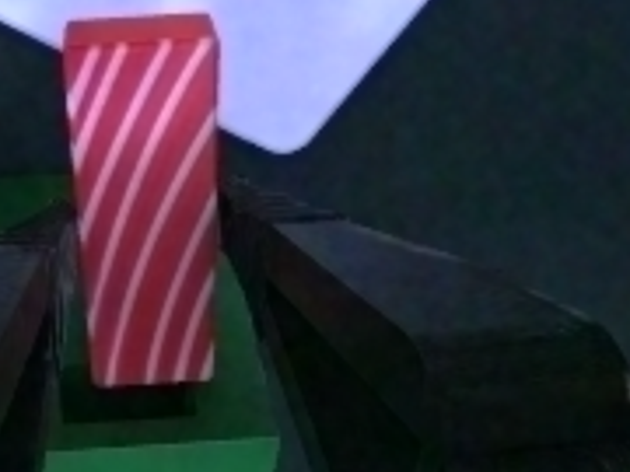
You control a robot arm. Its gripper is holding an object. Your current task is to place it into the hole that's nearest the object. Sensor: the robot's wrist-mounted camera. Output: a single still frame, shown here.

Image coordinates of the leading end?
(152, 364)
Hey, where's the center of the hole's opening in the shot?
(126, 390)
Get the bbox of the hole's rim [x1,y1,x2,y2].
[58, 358, 198, 425]
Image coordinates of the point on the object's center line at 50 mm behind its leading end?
(143, 159)
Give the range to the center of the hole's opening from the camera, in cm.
17.4 cm
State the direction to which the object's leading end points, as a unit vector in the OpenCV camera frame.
[0.03, 0.86, 0.51]
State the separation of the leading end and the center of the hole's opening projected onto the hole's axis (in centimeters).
0.39 cm
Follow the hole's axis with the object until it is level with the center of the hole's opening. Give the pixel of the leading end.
(151, 376)
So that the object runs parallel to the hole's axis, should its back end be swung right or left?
Right
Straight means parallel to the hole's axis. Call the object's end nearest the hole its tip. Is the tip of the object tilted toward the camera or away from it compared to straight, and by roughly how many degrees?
Toward the camera, 4°
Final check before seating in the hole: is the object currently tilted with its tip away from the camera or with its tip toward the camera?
It is tilted with its tip 4° toward the camera.
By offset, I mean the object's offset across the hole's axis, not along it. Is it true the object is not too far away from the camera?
No
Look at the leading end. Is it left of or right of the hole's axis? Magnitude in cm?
Right, 0.50 cm
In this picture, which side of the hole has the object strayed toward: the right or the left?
It has strayed toward the right.
